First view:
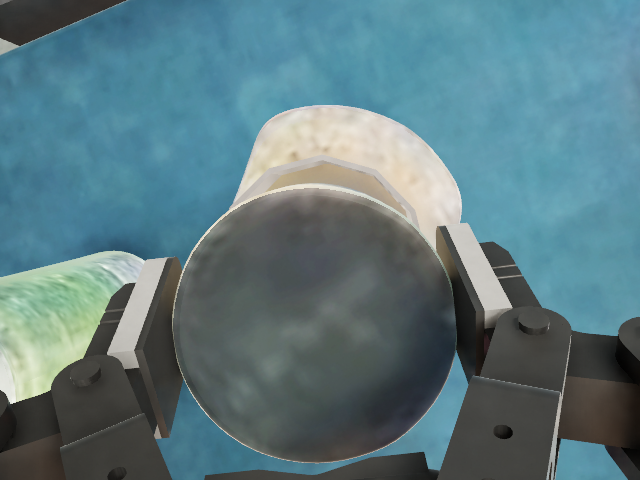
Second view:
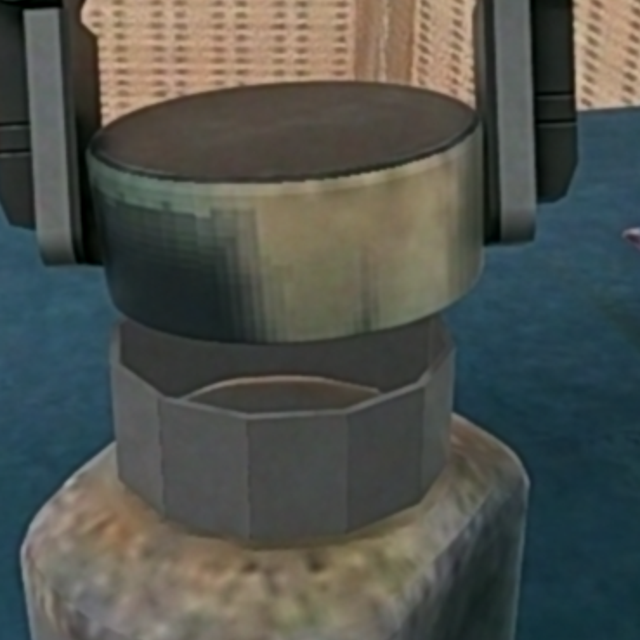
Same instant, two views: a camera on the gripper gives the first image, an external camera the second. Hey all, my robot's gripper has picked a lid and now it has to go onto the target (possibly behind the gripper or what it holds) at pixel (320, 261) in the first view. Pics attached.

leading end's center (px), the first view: [315, 304]
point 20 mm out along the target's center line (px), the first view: [314, 271]
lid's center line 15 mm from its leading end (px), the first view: [314, 318]
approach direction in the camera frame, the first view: [0.07, -0.08, 0.99]
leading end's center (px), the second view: [294, 271]
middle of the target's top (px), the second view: [280, 335]
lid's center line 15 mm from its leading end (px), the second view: [288, 181]
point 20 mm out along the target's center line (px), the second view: [279, 216]
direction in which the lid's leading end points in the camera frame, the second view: [0.07, 0.91, 0.42]
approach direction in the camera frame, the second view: [0.00, 0.89, 0.46]
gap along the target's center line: 6.9 mm
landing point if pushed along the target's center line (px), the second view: [295, 309]
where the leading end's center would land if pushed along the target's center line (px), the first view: [317, 299]

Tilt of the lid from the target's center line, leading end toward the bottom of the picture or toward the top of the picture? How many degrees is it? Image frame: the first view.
2° up

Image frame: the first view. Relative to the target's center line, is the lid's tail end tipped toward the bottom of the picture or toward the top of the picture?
down

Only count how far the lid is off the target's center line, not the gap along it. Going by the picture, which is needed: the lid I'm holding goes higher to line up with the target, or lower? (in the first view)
higher

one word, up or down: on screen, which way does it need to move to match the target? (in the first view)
up

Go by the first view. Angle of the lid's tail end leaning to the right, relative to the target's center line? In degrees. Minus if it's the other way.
+4

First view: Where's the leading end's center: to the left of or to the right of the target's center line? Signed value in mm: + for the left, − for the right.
+0.9

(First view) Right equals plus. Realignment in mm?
0.9 mm
